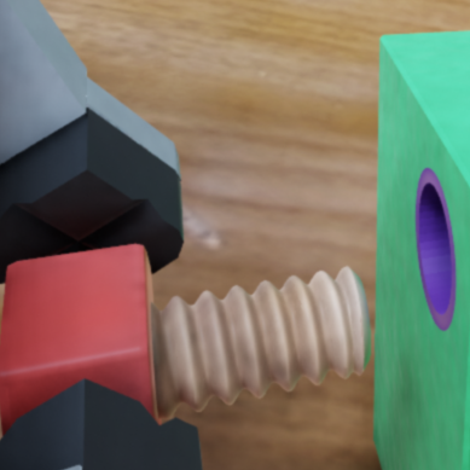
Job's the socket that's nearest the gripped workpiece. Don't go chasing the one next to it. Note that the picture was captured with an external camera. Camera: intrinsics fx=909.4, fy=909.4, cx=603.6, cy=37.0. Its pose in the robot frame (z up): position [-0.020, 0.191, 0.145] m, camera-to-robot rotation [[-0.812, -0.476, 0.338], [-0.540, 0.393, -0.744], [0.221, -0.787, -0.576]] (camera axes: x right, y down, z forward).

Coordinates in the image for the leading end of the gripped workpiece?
(361, 318)
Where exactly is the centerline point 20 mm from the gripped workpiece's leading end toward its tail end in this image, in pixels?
(169, 356)
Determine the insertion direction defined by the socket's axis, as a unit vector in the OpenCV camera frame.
[0.91, -0.05, 0.42]
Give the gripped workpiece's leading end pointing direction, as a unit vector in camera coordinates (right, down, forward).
[0.90, -0.07, 0.44]
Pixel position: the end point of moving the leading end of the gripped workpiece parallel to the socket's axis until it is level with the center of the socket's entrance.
(425, 307)
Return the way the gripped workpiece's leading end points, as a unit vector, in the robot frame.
[-0.55, -0.84, 0.00]
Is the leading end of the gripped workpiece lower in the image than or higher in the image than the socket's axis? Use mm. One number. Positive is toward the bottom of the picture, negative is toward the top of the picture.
6.4
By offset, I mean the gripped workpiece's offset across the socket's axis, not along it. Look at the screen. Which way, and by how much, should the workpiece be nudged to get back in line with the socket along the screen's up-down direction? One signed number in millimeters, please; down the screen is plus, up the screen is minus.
-6.4 mm
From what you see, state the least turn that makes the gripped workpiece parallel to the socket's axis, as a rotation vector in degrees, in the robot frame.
[0, 0, -2]
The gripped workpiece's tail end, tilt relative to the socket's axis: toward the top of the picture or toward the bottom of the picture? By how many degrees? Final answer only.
down, 1°
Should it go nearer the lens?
Yes
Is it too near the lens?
No
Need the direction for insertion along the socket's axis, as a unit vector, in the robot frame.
[-0.57, -0.82, 0.00]
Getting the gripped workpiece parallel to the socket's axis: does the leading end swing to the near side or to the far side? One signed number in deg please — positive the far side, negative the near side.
-1
